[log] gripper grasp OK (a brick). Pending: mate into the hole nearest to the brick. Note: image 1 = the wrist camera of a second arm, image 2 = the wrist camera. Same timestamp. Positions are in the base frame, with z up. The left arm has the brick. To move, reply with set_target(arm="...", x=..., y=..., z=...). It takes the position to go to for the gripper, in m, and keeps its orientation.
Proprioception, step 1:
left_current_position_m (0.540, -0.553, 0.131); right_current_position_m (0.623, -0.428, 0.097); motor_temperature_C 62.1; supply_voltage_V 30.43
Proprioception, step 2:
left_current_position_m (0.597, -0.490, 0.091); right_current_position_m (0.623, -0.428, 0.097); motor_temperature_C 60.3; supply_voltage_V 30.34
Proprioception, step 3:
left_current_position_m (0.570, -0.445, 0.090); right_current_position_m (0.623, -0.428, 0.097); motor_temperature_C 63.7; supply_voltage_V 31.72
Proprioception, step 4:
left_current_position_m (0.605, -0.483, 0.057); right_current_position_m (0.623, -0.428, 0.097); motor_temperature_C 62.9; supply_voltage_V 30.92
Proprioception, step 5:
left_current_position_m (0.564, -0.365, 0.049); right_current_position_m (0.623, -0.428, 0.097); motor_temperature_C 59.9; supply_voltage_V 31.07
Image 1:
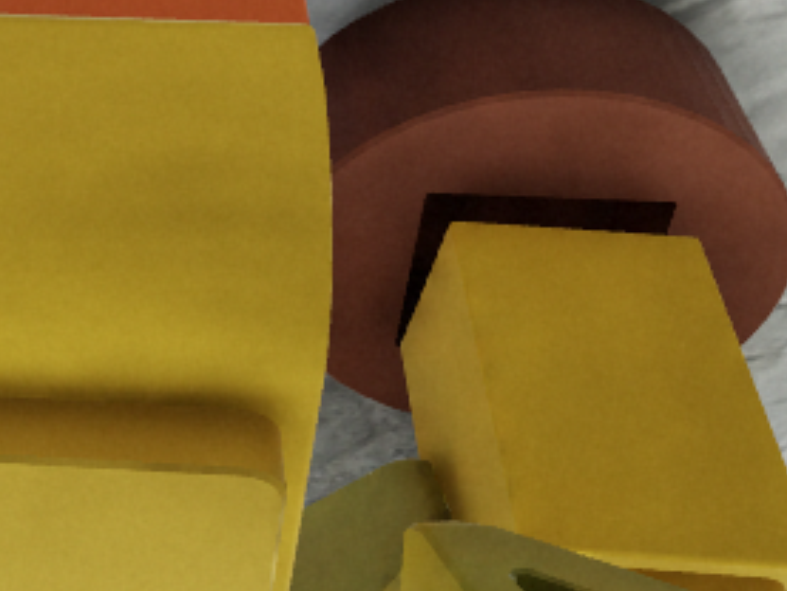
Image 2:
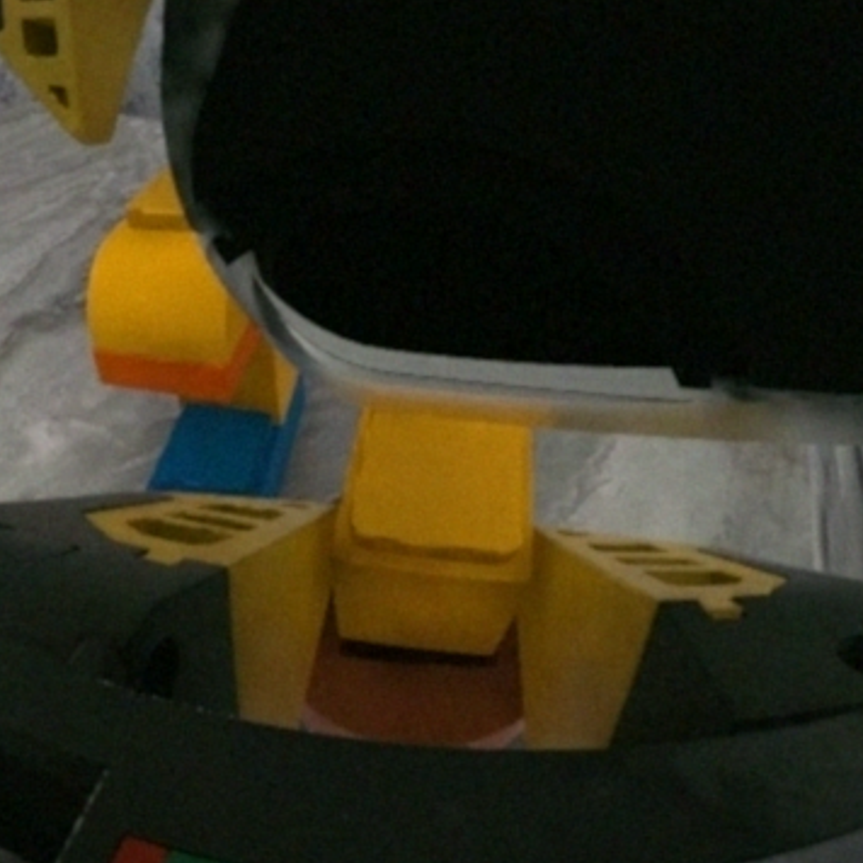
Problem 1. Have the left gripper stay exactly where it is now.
set_target(arm="left", x=0.564, y=-0.365, z=0.049)
